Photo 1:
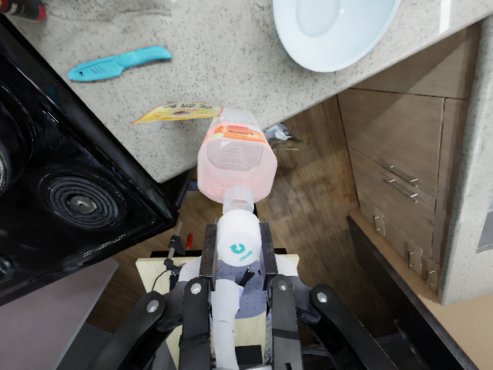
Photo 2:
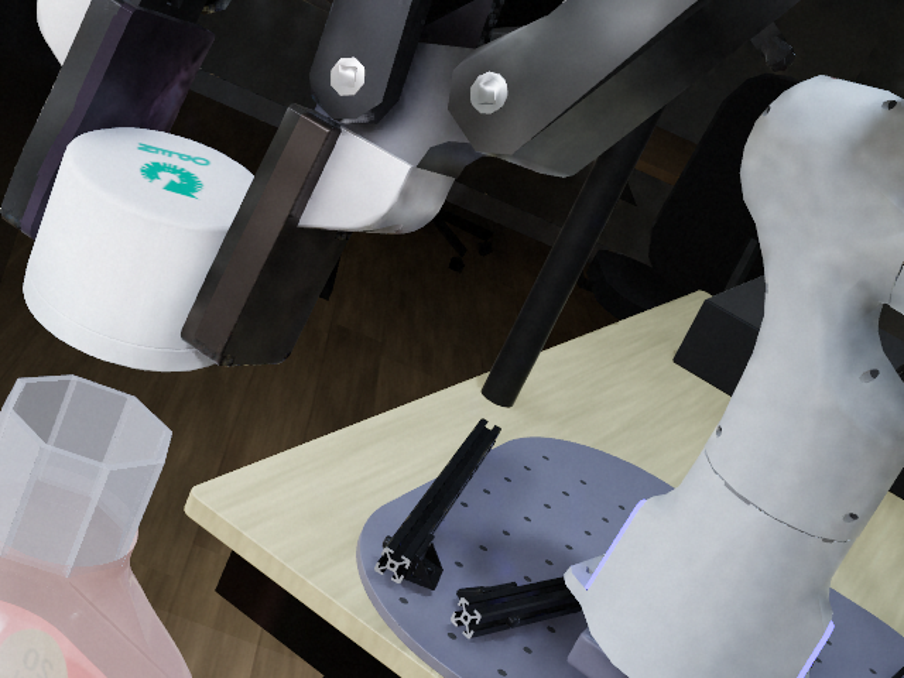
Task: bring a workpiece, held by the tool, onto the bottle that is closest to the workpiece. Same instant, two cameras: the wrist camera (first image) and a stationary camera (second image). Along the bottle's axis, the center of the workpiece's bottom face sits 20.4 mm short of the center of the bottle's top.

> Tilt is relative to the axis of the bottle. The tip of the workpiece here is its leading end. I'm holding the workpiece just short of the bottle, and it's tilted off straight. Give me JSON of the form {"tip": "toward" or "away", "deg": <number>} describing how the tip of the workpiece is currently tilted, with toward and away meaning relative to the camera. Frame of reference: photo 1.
{"tip": "away", "deg": 8.8}
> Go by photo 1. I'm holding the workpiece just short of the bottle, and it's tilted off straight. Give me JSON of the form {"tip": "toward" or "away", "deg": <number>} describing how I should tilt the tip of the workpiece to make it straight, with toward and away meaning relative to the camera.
{"tip": "toward", "deg": 8.8}
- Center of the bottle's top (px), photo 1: x=238, y=210
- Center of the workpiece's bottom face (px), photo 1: x=238, y=227
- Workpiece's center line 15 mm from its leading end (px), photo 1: x=239, y=241
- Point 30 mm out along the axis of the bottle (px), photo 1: x=239, y=237
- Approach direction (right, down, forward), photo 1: [-0.06, -0.52, 0.85]
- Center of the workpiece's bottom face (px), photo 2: x=134, y=309
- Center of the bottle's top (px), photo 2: x=90, y=420
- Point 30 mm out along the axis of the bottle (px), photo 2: x=154, y=252
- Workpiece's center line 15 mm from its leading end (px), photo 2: x=158, y=223
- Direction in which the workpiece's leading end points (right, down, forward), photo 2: [-0.34, 0.82, 0.46]
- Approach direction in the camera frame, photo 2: [-0.41, 0.85, 0.33]
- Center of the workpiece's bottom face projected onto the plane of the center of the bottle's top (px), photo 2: x=91, y=420
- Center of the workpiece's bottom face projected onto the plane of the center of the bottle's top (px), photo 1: x=238, y=210
